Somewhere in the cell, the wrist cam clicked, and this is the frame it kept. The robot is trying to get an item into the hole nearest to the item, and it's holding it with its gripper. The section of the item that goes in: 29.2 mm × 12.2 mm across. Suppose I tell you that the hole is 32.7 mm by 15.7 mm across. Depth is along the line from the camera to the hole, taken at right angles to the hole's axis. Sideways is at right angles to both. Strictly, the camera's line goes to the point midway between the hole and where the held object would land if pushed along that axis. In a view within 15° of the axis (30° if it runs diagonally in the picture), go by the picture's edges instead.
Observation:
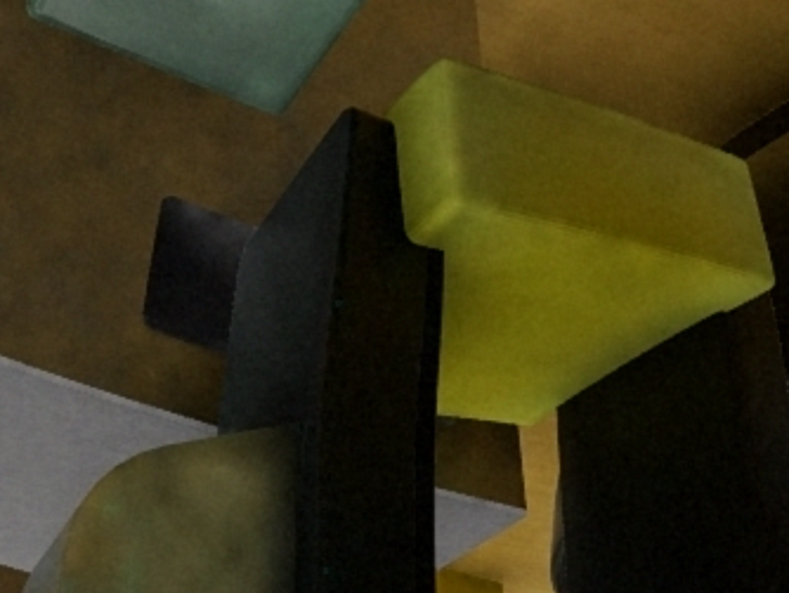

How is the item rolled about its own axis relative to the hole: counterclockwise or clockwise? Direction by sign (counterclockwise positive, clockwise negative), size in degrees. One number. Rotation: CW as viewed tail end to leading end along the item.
7

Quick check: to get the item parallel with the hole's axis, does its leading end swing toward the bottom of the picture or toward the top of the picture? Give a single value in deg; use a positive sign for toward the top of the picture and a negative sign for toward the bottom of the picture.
-2

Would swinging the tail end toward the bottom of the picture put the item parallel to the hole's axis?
No

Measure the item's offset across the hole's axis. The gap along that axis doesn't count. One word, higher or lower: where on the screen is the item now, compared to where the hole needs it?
lower

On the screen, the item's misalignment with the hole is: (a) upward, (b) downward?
(b) downward

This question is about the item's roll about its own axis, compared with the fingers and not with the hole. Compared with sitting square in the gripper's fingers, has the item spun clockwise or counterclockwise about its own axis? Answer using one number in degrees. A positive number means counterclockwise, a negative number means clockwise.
7

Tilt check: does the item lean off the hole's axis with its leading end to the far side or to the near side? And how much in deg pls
8 degrees to the far side
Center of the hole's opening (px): (311, 312)
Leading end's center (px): (394, 353)
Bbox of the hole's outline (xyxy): [139, 189, 459, 428]
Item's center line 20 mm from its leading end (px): (518, 256)
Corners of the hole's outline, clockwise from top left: (163, 189), (451, 299), (459, 428), (139, 325)
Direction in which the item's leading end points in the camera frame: [-0.54, 0.50, 0.67]
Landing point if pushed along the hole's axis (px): (367, 378)
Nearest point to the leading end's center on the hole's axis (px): (336, 285)
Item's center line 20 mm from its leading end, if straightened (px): (528, 230)
